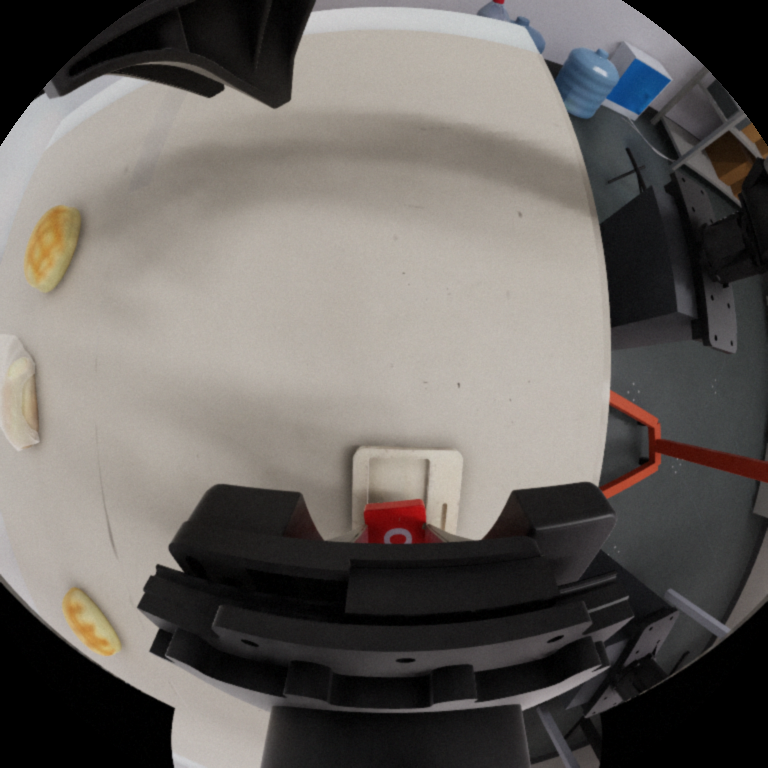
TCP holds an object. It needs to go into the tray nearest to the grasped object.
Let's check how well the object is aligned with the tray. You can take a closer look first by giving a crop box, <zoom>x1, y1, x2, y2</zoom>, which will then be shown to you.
<zoom>330, 370, 570, 610</zoom>
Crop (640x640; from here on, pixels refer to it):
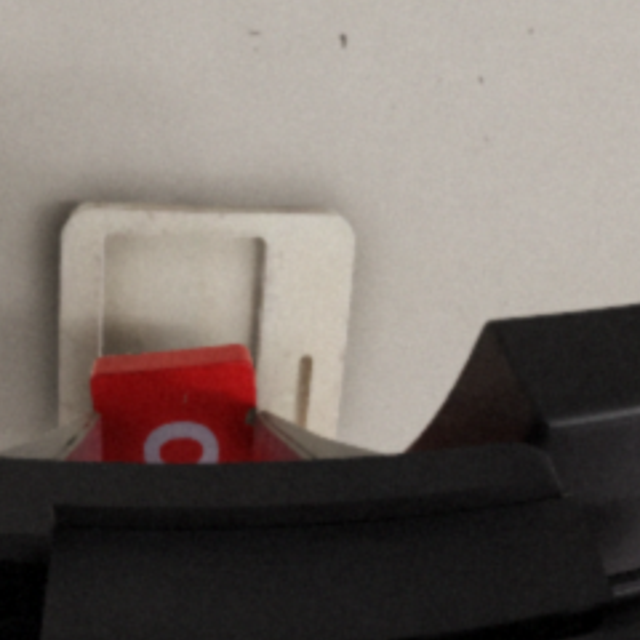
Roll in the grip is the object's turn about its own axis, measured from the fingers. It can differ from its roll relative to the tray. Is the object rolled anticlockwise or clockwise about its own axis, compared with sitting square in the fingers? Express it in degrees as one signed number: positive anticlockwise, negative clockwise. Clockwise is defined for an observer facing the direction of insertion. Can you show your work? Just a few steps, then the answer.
Across its leading end, its midline runs from [101, 425] to [254, 411]
Square in the fingers, that would run from [101, 418] to [254, 418]
So it's rolled about 6° anticlockwise
So: 6
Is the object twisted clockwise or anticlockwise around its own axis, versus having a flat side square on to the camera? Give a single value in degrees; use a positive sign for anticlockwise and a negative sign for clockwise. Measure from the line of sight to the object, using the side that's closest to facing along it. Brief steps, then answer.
Across its leading end, its midline runs from [101, 425] to [254, 411]
Square to the camera, that would run from [101, 420] to [254, 415]
So it's rolled about 4° anticlockwise
So: 4
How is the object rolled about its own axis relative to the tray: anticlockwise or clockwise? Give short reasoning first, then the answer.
Across its leading end, its midline runs from [101, 425] to [254, 411]
Matched to the tray, that would run from [101, 416] to [254, 420]
So it's rolled about 8° anticlockwise
So: anticlockwise
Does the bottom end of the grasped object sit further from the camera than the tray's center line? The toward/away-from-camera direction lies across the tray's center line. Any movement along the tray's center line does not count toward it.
yes
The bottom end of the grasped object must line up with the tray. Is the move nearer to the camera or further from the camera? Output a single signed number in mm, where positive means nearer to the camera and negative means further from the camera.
2.7
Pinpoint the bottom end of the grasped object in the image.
[178, 419]
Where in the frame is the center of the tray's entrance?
[178, 387]
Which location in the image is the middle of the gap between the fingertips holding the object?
[172, 428]
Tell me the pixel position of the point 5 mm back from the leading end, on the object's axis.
[178, 430]
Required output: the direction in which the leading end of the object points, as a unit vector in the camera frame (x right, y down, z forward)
[0.03, -0.01, 1.00]
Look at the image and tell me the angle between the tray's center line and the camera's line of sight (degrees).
25°
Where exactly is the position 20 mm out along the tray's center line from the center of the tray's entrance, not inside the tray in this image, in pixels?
[180, 429]
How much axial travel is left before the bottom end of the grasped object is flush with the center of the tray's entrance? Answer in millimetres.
10.2 mm
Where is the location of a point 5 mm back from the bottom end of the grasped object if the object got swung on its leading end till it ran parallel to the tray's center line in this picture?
[178, 430]
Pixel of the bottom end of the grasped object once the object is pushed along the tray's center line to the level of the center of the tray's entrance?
[177, 398]
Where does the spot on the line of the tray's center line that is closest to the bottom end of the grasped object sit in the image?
[179, 407]
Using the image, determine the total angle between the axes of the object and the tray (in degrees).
0°
